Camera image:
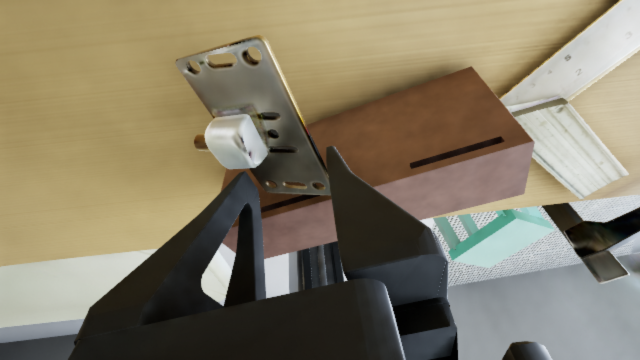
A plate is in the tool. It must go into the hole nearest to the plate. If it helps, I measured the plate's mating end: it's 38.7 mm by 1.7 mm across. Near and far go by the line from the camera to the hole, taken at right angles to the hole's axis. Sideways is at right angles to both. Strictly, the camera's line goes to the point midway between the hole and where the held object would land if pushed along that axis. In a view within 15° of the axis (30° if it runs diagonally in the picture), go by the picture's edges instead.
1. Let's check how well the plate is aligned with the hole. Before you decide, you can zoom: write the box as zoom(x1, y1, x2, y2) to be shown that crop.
zoom(120, 0, 400, 280)
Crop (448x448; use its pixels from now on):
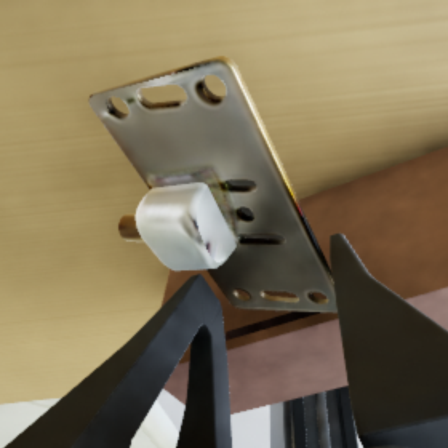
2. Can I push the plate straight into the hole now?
No. Tilt the plate's tail end 4° to the left, pivoting on its leading end. Twist it 21° anticlockwise, as seen from its tail end. Move the plate 3 mm to the left and 8 mm further from the camera. Then guide it straight in.
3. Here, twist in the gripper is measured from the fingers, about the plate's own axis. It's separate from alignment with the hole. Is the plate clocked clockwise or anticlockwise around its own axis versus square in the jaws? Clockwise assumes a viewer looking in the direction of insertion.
clockwise
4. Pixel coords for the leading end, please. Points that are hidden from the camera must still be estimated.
(287, 310)
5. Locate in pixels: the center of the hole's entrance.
(281, 319)
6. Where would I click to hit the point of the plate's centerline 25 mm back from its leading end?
(253, 251)
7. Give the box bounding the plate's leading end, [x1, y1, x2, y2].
[235, 305, 344, 315]
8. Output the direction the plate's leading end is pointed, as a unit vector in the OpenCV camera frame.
[0.30, 0.65, 0.70]
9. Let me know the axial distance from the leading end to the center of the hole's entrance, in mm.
10
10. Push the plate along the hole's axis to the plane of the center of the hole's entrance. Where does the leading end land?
(300, 328)
